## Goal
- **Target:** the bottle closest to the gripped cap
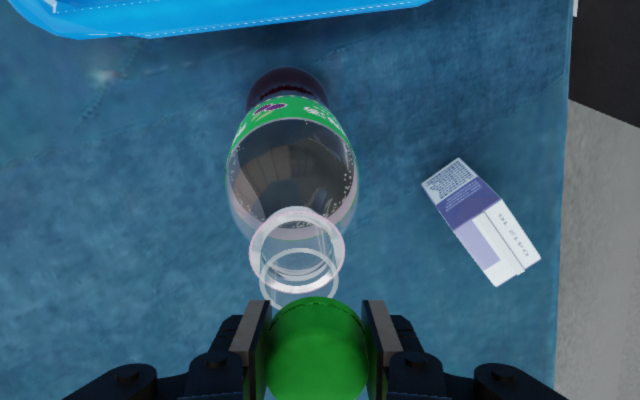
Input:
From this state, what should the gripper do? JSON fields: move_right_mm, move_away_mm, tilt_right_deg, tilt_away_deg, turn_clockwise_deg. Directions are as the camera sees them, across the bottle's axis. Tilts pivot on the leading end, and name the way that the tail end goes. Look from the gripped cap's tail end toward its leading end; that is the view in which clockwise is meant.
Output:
{"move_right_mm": -3.8, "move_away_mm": -16.2, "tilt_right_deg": 4, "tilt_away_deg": 5, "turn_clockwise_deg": 0}

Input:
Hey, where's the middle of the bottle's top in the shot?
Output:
(299,282)

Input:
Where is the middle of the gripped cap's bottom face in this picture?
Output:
(316,338)

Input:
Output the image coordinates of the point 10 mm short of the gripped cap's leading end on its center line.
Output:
(316,359)

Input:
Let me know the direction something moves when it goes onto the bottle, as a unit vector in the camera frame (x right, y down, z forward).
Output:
[-0.08, -0.42, 0.90]

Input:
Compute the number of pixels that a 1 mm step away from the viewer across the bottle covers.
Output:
2.7

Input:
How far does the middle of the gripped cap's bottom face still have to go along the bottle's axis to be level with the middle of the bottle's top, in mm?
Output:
7.9 mm

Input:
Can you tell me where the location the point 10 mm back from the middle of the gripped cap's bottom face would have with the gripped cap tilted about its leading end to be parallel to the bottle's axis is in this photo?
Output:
(318,362)

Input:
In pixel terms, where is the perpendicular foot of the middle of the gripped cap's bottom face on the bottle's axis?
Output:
(300,297)

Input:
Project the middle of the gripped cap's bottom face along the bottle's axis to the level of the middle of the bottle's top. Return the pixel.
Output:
(314,322)
